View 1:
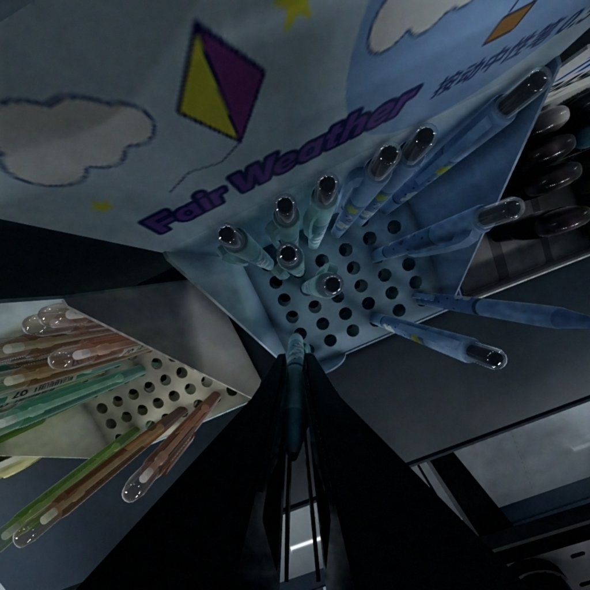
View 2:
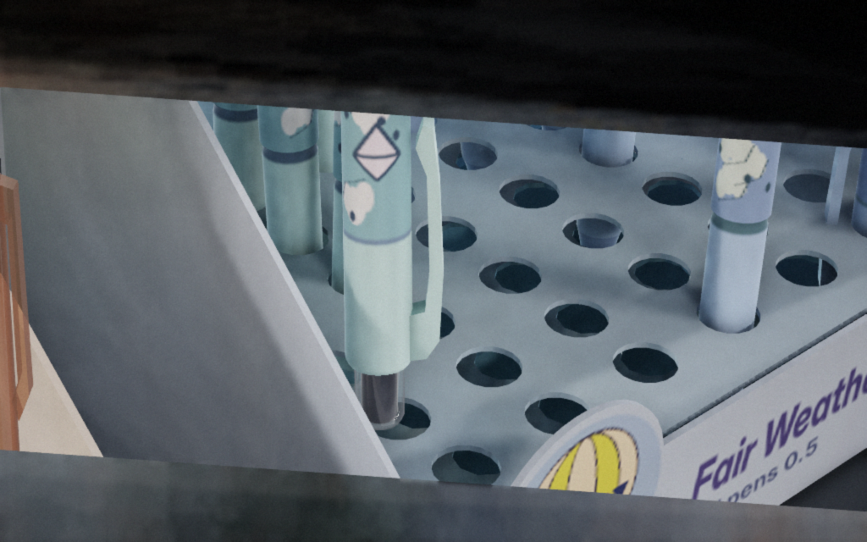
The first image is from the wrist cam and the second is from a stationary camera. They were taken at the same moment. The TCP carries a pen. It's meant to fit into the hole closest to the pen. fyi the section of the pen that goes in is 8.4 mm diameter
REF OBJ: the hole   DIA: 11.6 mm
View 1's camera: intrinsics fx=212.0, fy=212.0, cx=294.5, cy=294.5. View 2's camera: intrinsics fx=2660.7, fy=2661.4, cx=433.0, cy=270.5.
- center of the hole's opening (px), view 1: [300, 333]
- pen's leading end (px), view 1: [296, 337]
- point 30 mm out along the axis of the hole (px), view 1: [300, 346]
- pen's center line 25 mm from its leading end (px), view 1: [295, 343]
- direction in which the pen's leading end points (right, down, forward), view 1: [0.01, 0.00, 1.00]
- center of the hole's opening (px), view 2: [396, 418]
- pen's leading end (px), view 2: [379, 420]
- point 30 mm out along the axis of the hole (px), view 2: [400, 278]
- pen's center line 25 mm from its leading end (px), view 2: [377, 292]
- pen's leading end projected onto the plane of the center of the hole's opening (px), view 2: [379, 430]
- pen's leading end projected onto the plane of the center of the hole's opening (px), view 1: [296, 336]
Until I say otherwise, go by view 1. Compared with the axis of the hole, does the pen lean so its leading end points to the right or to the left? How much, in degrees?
1° left
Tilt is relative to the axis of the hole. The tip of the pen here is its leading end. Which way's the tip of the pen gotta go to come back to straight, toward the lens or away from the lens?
Toward
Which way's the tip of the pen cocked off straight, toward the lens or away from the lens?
Away
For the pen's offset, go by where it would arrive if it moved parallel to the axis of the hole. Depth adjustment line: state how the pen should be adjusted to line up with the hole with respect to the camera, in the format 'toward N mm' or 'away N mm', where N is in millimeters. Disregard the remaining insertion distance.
toward 2.3 mm
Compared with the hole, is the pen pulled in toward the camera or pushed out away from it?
Pushed out
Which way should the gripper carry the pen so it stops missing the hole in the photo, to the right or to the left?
It should carry it to the right.
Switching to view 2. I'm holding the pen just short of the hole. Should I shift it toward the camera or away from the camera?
I should shift it away from the camera.
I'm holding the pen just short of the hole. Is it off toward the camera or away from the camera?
It's off toward the camera.
